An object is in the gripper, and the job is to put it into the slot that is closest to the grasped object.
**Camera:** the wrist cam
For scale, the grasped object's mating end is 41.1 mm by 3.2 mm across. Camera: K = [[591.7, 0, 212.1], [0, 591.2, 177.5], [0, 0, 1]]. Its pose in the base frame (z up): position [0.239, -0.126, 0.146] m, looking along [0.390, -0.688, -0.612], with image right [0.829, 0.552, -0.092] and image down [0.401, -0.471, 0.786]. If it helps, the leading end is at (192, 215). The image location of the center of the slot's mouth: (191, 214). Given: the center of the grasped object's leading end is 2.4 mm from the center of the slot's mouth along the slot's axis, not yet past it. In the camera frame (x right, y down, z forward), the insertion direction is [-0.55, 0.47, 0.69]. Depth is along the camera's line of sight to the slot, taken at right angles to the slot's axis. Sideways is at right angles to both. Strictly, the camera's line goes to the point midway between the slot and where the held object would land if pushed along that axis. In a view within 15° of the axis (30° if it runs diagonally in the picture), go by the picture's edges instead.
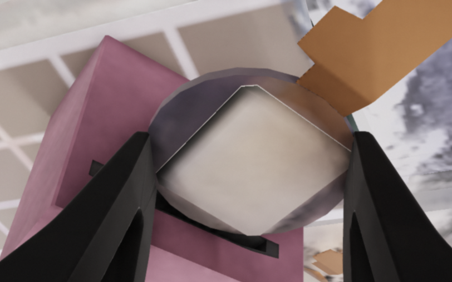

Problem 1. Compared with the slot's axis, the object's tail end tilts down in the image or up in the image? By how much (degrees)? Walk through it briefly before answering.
Leading end at (192, 215)
50 mm back along its center line: (354, 64)
If it were straight, that would be at (356, 82)
The difference has a component of 15.3 px up in the image
At about 6.13 px/mm, that's 15.3 / 6.13 = 2.5 mm
Its tail end leans asin(2.5 / 50) = 3° that way, so its leading end points down in the image
Final answer: Up, 3°

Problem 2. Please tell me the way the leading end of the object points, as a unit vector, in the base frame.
[0.00, -1.00, 0.09]

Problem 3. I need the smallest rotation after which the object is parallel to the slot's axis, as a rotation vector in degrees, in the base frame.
[5, 0, 0]

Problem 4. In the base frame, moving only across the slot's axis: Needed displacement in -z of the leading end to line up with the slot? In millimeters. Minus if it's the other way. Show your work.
Move down in the image ≈ -0.3 mm, along [0.82, 0.00, 0.57]
Move away from the camera ≈ 2.2 mm, along [0.57, 0.00, -0.82]
z: -0.3 × 0.57 + 2.2 × -0.82 = -2.0 mm
Final answer: 2.0

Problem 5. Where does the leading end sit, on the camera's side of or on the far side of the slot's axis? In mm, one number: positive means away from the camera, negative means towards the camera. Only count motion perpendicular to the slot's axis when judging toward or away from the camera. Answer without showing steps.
-2.2

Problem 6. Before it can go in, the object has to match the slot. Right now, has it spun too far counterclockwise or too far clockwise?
clockwise

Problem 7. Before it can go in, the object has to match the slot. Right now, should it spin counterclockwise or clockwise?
counterclockwise

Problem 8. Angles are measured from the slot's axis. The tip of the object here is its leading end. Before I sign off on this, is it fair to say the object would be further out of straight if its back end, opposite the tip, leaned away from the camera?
Yes

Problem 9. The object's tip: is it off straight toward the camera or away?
Toward, by 4°.

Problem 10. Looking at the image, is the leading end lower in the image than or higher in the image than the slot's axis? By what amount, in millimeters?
Lower, 0.3 mm

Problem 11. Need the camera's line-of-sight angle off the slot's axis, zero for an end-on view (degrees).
43°

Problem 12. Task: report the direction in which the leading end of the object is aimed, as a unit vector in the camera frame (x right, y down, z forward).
[-0.56, 0.54, 0.63]

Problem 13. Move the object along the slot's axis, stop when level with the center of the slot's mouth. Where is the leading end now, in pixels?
(186, 219)

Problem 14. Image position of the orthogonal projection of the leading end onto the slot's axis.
(196, 209)

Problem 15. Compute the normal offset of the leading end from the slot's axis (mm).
2.2 mm
